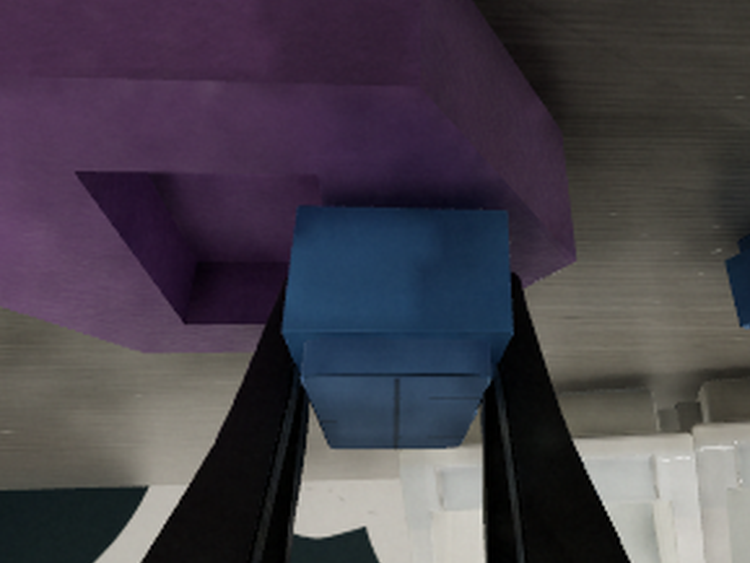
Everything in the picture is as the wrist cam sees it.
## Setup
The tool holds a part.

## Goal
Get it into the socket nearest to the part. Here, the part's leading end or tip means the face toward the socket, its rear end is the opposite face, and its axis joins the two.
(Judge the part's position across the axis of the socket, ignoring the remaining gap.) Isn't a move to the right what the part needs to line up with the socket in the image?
No
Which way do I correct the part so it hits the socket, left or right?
left
